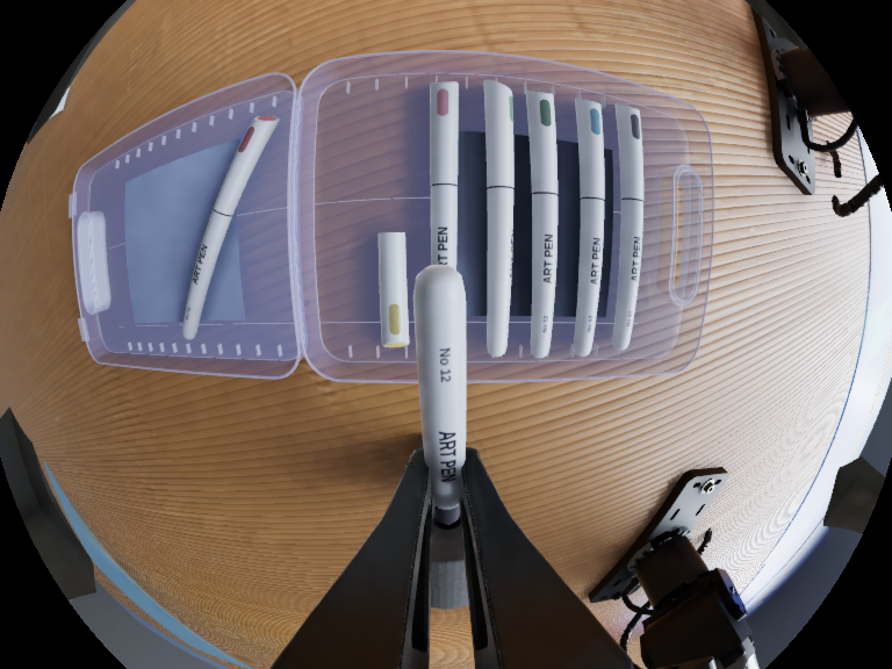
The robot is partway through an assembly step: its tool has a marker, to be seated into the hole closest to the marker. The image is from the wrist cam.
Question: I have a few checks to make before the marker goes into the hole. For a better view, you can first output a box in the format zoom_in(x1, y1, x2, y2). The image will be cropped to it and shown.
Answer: zoom_in(390, 430, 540, 580)
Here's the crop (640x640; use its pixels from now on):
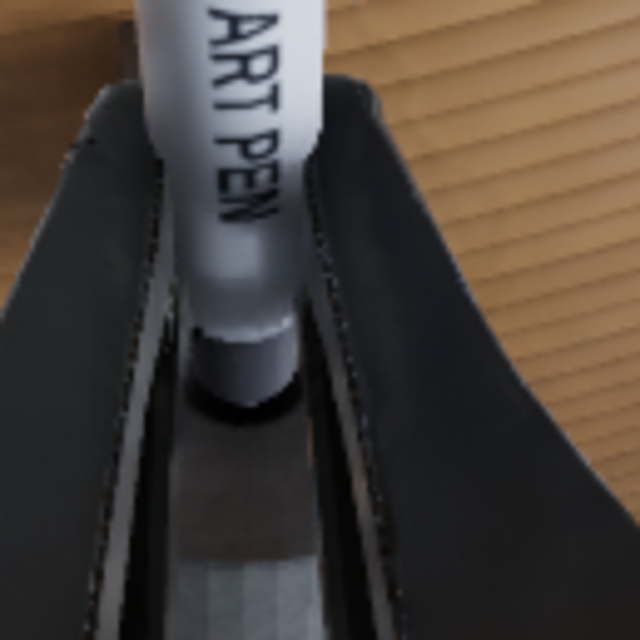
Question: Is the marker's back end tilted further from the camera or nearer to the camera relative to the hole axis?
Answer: nearer
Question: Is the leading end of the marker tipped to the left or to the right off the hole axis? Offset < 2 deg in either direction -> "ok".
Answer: ok
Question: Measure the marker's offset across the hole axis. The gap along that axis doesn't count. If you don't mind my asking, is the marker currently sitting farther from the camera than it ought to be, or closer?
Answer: closer
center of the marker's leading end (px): (245, 399)
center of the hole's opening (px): (243, 376)
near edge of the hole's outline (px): (243, 425)
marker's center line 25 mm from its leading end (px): (242, 274)
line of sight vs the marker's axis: 24 deg
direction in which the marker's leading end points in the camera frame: [0.01, 0.85, 0.53]
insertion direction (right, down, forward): [0.00, 0.96, 0.29]
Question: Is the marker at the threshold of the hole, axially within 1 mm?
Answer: yes
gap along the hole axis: 0.7 mm
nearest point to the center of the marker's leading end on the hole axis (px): (243, 371)
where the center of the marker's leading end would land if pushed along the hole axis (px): (245, 403)
